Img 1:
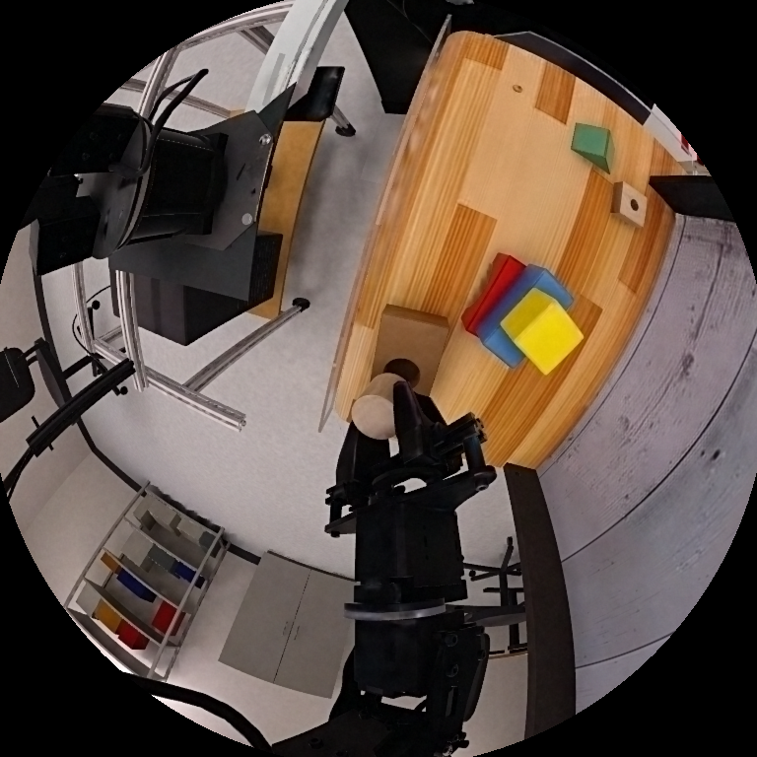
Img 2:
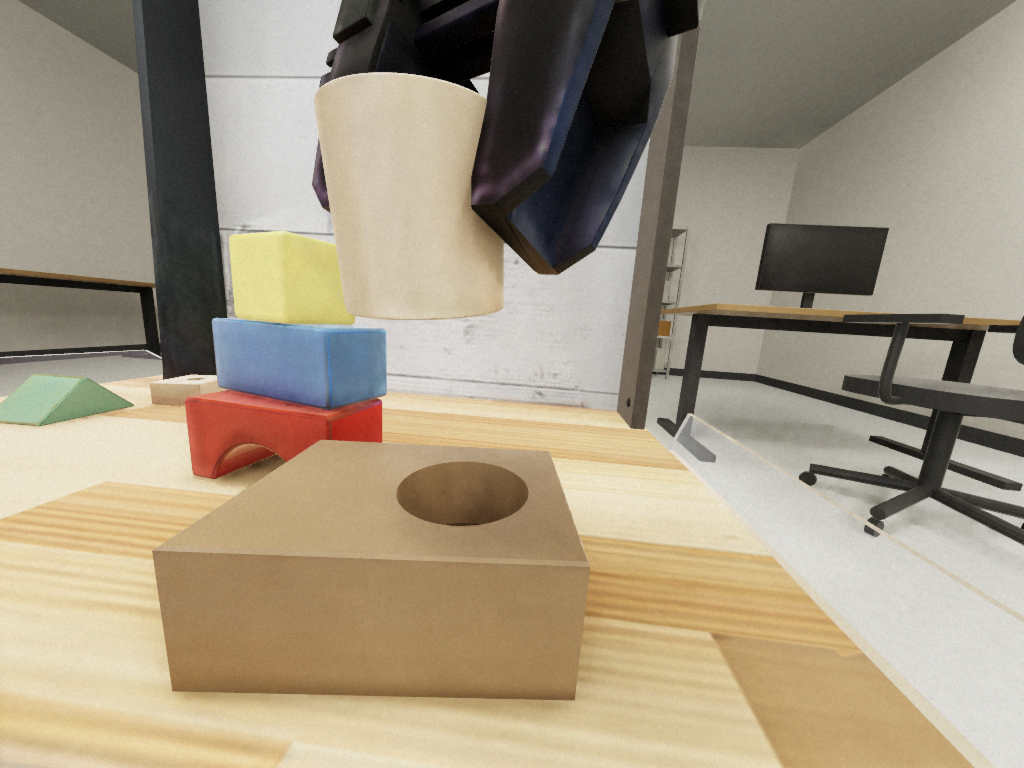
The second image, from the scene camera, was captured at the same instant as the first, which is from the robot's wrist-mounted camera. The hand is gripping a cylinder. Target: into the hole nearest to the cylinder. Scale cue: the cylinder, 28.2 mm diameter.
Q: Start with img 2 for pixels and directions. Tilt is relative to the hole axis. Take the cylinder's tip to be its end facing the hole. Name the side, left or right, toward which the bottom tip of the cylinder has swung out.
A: right

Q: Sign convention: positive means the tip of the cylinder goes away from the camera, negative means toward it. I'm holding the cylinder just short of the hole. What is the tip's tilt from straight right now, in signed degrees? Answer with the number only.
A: 8.8

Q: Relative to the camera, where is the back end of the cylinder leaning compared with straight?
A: Toward the camera

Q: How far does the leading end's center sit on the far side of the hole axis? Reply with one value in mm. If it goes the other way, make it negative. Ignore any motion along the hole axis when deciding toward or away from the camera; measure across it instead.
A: -4.1

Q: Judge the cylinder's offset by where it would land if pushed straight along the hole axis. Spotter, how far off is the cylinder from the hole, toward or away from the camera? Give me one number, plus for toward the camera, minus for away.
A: +4.1 mm
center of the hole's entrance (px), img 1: (401, 375)
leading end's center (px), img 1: (390, 393)
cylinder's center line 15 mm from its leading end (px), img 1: (383, 405)
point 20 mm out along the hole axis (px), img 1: (399, 389)
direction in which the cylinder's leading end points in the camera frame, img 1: [0.30, -0.40, 0.86]
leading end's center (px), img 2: (428, 308)
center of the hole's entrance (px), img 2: (464, 487)
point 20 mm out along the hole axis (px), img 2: (467, 401)
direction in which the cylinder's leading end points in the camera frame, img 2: [-0.01, 0.94, 0.34]
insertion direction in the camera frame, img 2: [-0.06, 0.98, 0.18]
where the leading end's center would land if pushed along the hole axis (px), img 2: (425, 498)
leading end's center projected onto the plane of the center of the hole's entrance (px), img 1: (396, 365)
